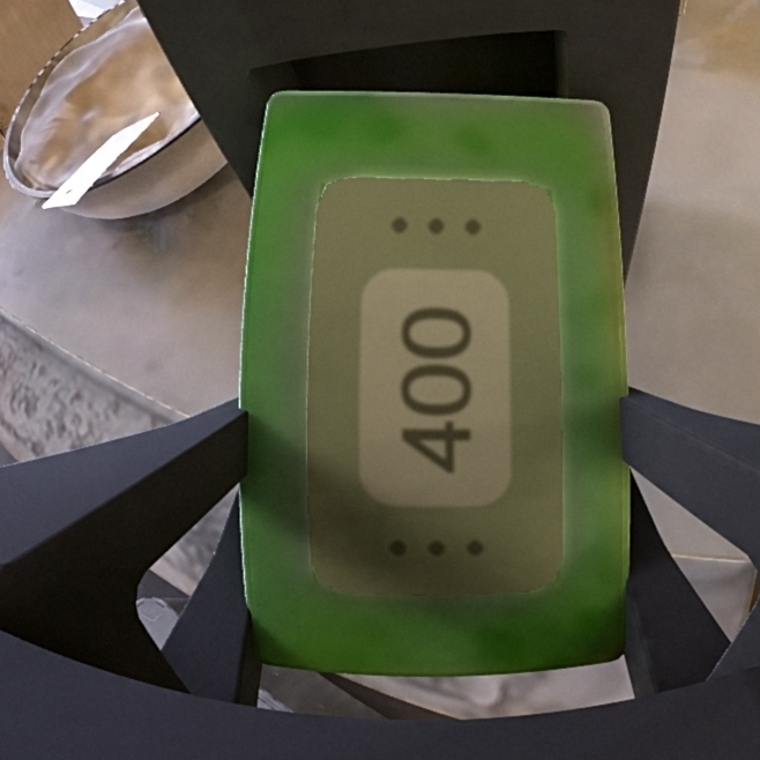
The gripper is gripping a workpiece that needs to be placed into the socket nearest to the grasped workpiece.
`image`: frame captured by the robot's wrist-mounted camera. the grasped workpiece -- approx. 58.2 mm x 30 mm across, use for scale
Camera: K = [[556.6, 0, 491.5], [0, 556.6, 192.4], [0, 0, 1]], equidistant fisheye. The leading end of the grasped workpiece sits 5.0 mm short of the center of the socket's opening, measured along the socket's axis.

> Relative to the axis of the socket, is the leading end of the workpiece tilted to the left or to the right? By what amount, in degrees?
0°
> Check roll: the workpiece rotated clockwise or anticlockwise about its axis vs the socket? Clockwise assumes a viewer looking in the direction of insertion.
Clockwise
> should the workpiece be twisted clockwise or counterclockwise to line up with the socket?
counterclockwise
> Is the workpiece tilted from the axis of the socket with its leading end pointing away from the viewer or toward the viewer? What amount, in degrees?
Toward, 20°
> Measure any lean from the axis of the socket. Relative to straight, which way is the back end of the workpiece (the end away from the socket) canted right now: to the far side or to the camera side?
Far side
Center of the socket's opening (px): [413, 109]
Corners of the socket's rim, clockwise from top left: [243, 68], [568, 27], [567, 150], [298, 176]
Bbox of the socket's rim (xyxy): [243, 27, 568, 176]
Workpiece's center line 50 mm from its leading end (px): [433, 403]
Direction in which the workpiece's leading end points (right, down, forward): [-0.01, -0.95, 0.32]
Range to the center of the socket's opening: 10.9 cm
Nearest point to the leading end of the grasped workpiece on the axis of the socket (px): [412, 127]
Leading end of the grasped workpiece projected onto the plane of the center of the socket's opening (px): [438, 109]
